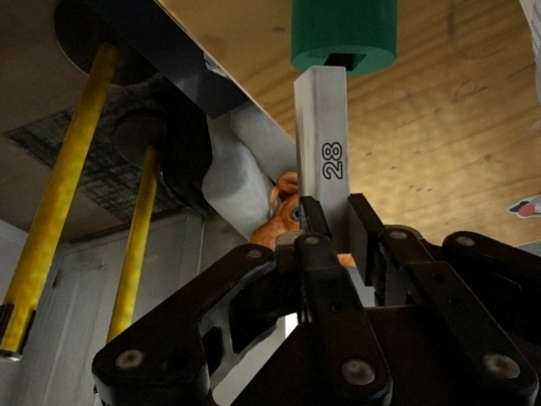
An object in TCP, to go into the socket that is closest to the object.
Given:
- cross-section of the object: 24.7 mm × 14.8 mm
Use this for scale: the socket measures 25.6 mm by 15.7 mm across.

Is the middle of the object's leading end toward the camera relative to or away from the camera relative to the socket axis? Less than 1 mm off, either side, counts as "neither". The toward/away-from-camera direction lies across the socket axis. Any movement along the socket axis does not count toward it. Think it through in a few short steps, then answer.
Leading end at [318, 73], socket at [342, 62]
Gap along the axis ≈ 8.4 mm
Pushed straight in, it lands at [318, 53]
Its miss has a component of 9.7 px toward the camera
Scale that way ≈ 0.72 px/mm
Offset = 9.7 / 0.72 = 13.5 mm
Final answer: toward
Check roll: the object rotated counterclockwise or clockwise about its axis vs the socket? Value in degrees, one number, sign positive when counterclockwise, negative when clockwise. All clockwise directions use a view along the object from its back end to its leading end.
-11
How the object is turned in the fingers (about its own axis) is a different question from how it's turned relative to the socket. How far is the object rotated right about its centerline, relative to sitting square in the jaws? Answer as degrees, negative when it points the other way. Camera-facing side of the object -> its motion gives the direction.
12
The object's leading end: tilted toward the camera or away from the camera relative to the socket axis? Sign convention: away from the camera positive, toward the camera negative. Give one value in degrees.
-1
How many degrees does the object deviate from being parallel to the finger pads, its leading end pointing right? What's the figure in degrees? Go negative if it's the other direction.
1
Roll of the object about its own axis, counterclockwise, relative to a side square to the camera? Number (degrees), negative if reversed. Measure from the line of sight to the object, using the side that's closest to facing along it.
-21
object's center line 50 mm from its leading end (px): [322, 192]
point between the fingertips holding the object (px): [330, 217]
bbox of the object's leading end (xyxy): [293, 64, 346, 81]
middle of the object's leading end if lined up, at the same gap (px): [341, 81]
